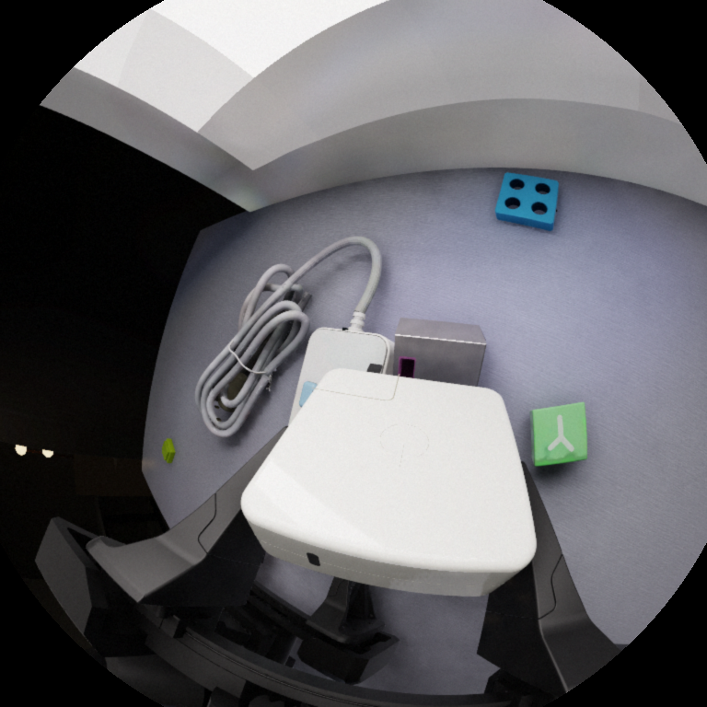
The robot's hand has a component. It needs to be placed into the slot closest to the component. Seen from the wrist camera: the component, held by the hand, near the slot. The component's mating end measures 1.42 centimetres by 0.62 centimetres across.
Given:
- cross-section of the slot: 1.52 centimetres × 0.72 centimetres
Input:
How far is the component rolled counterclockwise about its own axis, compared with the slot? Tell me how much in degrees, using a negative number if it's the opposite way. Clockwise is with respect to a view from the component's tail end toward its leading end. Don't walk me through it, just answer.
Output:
-2

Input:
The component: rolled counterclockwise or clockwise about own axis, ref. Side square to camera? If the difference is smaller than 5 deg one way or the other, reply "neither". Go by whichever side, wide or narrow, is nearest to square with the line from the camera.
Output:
Counterclockwise

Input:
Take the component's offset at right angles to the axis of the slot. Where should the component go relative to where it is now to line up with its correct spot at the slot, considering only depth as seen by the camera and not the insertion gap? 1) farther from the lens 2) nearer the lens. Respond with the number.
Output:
2

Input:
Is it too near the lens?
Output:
No

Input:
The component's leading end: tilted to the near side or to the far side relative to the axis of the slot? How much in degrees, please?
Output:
1 deg to the far side
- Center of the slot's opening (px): [406, 372]
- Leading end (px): [375, 376]
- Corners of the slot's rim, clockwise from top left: [400, 358], [414, 359], [412, 386], [398, 384]
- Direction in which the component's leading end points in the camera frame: [0.26, -0.43, 0.87]
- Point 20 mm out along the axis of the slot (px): [401, 395]
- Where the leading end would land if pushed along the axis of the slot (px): [378, 369]
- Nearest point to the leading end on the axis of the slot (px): [404, 379]
